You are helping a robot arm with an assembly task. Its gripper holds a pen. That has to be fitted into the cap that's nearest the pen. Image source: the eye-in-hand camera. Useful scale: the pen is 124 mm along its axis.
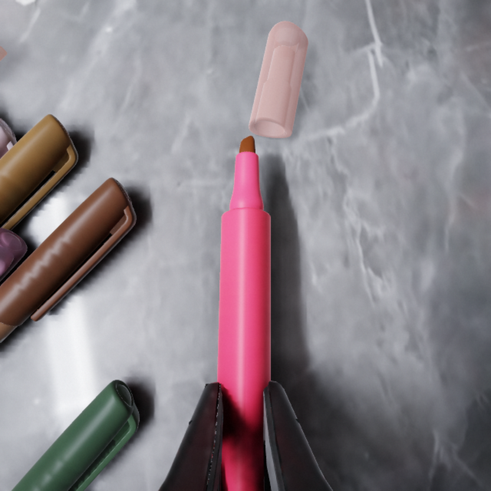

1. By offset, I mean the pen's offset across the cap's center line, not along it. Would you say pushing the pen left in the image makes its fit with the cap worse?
Yes
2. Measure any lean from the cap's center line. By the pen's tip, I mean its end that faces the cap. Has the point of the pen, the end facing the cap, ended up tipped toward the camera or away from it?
Away from it
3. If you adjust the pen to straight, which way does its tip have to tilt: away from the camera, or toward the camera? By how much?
Toward the camera, 5.3 degrees
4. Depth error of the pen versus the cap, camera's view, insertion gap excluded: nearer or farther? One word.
nearer
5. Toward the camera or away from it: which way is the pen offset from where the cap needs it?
Toward
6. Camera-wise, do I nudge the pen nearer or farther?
farther
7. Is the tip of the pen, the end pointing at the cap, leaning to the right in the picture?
No
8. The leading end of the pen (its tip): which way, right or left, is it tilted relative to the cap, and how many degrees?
Left, 10.3°
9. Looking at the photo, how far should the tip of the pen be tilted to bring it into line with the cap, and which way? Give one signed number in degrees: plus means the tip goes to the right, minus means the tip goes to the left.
10.3°
